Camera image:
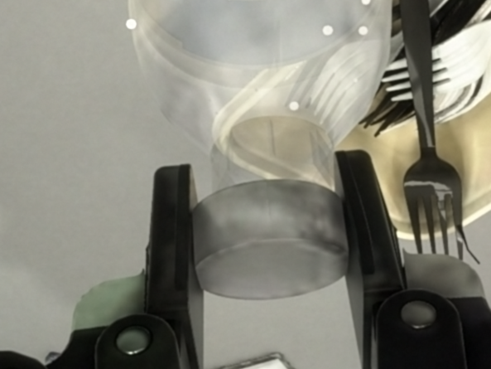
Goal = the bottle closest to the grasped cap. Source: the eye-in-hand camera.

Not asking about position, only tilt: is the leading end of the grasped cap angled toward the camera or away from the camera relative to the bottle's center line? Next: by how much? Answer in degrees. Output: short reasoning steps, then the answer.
If it were straight, the grasped cap would be seen about 54° from end-on
It's seen about 64° from end-on
Its tail end leans 64 - 54 = 10° away from the camera, so its leading end points toward the camera
=> toward, 10 deg

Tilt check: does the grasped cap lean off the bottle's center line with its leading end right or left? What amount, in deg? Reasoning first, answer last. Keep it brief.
Leading end at (266, 213)
10 mm back along its center line: (271, 263)
If it were straight, that would be at (269, 258)
The difference has a component of 1.3 px right
At about 5.51 px/mm, that's 1.3 / 5.51 = 0.2 mm
Its tail end leans asin(0.2 / 10) = 1° that way, so its leading end points left
=> left, 1 deg

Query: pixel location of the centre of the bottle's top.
(275, 193)

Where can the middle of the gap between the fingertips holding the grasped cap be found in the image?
(264, 193)

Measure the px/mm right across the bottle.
5.2

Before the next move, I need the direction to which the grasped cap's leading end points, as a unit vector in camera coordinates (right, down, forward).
[-0.07, -0.86, 0.51]

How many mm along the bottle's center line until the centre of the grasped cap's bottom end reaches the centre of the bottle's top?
4.9 mm

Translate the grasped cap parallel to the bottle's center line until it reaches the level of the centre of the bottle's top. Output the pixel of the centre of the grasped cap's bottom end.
(265, 193)
